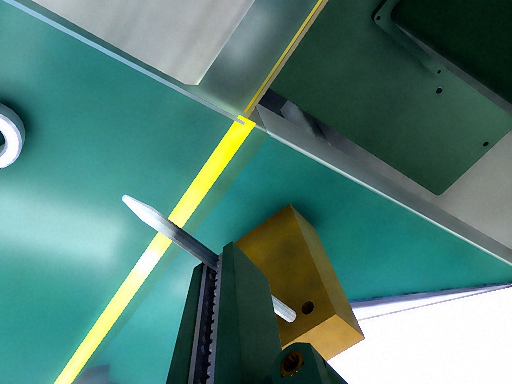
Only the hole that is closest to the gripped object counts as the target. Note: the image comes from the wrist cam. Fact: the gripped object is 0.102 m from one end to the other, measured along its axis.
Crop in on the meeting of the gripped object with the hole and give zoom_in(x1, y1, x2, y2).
zoom_in(250, 270, 350, 370)
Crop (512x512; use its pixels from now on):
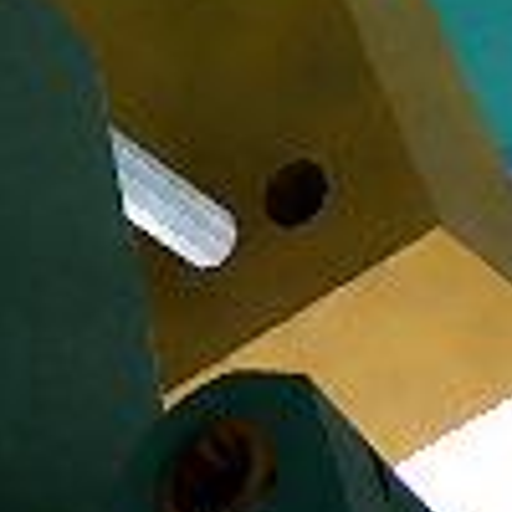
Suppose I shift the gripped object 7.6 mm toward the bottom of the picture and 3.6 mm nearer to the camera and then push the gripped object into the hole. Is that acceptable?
No. That move goes the wrong way. Shift the gripped object 7.6 mm toward the top of the picture and 3.6 mm nearer to the camera. Then guide it straight in.
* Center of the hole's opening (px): [295, 193]
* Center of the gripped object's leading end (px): [216, 242]
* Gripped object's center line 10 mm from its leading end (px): [155, 198]
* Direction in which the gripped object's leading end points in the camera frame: [0.58, 0.55, 0.61]
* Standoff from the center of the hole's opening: 0.8 mm
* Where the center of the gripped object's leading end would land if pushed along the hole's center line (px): [221, 245]
